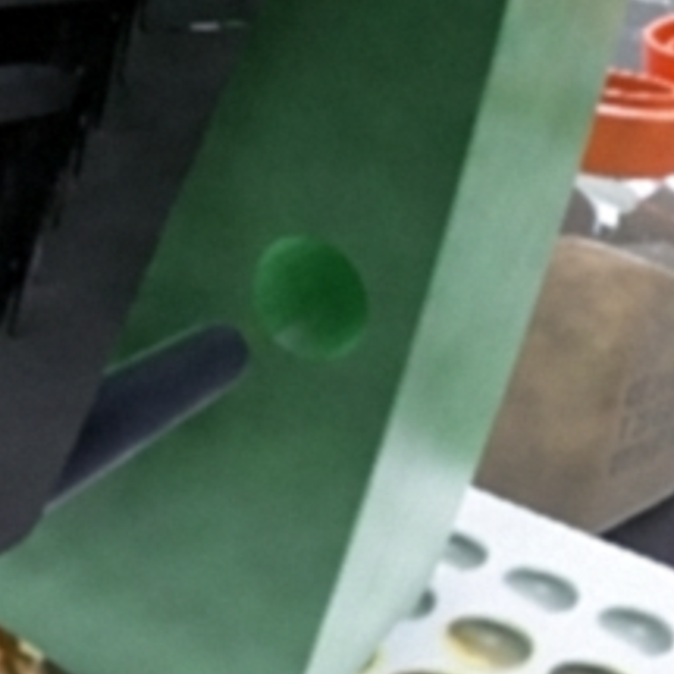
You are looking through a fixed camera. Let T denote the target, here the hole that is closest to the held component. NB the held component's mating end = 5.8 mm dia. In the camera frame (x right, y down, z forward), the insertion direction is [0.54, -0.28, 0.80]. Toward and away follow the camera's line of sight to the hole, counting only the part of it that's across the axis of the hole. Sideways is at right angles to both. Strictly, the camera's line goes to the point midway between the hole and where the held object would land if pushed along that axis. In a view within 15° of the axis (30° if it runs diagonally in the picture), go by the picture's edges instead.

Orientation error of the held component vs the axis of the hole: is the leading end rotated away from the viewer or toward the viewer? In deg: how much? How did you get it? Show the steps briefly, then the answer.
If it were straight, the held component would be seen about 39° from end-on
It's seen about 43° from end-on
Its rear end leans 43 - 39 = 4° away from the viewer, so its leading end points toward the viewer
Answer: toward, 4 degrees

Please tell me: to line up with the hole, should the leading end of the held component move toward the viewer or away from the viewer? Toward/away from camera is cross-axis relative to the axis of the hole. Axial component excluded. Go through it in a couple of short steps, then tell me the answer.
Leading end at (232, 346), hole at (309, 299)
Gap along the axis ≈ 3.6 mm
Pushed straight in, it lands at (257, 330)
Its miss has a component of 60.0 px away from the viewer
Scale that way ≈ 10.92 px/mm
Offset = 60.0 / 10.92 = 5.5 mm
Answer: toward
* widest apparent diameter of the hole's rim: 129 px
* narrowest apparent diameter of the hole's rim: 107 px
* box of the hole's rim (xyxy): [252, 236, 368, 360]
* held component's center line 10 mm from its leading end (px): (144, 396)
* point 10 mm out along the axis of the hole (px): (237, 345)
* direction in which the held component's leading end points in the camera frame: [0.59, -0.29, 0.75]
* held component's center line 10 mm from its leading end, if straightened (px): (152, 396)
